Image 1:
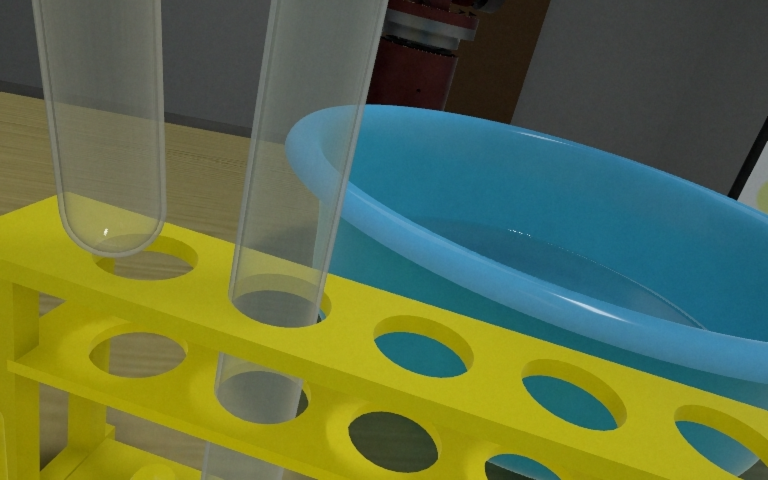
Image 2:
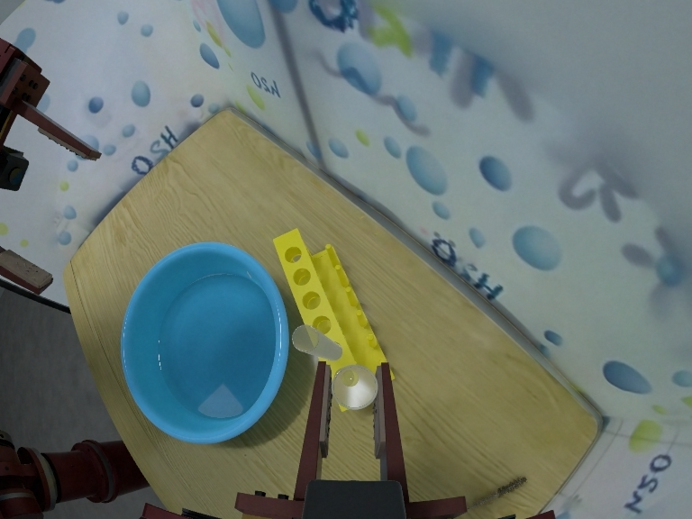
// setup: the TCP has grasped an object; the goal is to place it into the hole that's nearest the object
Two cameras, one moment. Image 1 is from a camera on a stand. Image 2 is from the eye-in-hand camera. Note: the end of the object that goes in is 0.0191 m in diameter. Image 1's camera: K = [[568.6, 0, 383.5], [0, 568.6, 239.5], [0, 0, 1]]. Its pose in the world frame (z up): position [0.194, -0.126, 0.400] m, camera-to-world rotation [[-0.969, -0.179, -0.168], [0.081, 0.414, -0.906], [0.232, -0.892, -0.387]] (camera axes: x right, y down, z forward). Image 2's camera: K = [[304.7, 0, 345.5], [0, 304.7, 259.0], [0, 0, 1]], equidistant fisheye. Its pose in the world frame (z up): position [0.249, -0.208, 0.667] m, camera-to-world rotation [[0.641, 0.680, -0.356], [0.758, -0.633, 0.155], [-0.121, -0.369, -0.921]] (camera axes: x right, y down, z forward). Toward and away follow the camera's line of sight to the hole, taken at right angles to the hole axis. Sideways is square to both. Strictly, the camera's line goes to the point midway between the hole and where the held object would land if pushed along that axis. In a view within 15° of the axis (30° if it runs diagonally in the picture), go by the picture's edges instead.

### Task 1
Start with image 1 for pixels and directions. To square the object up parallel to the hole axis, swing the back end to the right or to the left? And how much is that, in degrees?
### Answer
6° right

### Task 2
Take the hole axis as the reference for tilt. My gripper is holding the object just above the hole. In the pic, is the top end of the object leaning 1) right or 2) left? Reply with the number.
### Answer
2

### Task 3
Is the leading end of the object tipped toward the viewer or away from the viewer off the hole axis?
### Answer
Away

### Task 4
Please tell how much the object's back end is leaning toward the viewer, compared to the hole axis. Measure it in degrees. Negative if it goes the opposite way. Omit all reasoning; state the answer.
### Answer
+3

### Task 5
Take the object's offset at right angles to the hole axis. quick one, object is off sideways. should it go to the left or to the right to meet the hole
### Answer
to the right

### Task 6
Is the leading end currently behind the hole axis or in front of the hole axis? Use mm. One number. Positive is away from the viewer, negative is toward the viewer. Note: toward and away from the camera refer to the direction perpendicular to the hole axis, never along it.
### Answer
-3

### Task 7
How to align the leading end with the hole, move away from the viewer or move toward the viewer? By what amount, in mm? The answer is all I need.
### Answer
3 mm away

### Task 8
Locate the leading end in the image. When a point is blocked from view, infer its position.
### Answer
[118, 251]

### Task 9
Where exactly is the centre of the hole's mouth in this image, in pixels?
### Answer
[146, 255]

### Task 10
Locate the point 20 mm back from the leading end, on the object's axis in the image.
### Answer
[111, 162]

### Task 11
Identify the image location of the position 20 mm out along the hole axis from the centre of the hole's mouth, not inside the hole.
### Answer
[153, 170]

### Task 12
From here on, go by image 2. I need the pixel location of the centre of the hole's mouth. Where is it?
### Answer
[344, 377]

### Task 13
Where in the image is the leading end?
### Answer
[350, 378]

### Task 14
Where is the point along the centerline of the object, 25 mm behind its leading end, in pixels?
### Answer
[350, 378]

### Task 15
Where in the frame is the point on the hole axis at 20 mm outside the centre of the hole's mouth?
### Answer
[341, 377]

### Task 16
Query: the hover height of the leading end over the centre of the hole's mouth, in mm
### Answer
2

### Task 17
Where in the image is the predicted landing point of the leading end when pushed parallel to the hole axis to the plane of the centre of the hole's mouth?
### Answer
[350, 378]

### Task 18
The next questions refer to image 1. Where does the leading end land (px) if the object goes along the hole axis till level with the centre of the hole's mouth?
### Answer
[117, 261]

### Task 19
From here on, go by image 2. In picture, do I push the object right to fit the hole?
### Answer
No
